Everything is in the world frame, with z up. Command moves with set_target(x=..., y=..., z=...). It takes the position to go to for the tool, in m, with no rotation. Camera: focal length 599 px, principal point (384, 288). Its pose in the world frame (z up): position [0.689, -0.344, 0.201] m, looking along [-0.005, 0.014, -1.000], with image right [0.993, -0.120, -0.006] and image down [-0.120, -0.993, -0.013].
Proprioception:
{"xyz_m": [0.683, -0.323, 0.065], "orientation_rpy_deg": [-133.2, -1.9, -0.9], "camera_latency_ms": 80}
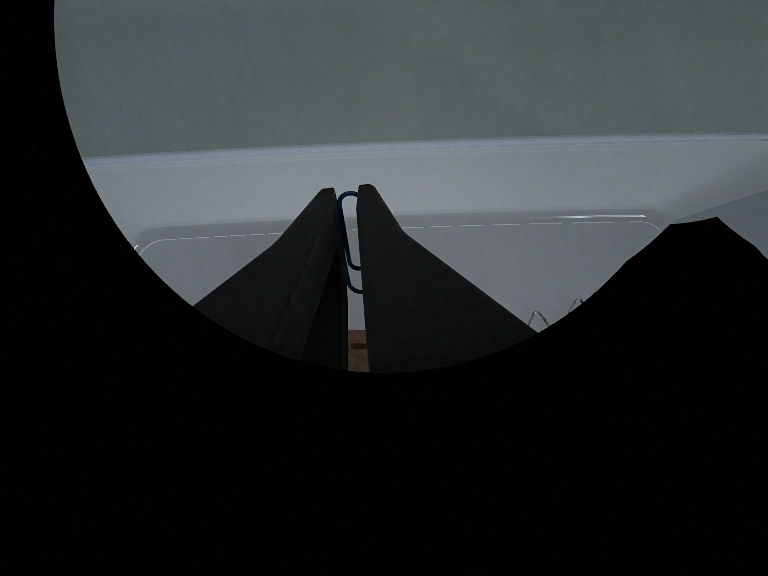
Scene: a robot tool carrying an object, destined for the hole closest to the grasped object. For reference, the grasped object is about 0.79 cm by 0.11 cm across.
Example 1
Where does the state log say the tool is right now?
[0.683, -0.323, 0.065]
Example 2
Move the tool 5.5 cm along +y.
set_target(x=0.683, y=-0.268, z=0.065)
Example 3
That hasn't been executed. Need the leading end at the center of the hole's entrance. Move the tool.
set_target(x=0.682, y=-0.337, z=0.056)
